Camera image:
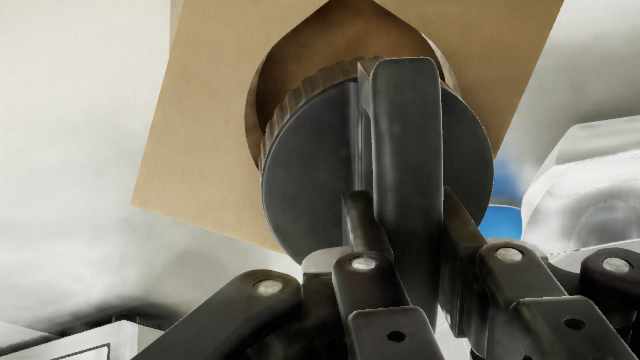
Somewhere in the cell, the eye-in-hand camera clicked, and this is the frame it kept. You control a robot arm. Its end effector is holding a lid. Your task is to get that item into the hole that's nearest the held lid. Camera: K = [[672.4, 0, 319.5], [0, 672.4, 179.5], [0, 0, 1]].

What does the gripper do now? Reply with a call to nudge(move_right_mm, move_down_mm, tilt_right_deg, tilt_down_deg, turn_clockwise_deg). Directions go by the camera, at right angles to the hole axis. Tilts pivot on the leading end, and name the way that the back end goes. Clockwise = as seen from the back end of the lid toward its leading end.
nudge(-4.7, -10.5, -7, -5, 0)
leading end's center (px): (368, 162)
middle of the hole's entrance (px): (352, 122)
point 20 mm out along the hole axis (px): (354, 137)
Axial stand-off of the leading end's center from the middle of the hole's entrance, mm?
Unclear when looking along the axis: roughly 2 to 25 mm. A look from the side would help.
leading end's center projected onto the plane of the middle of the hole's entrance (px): (366, 152)
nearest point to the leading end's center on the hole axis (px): (353, 130)
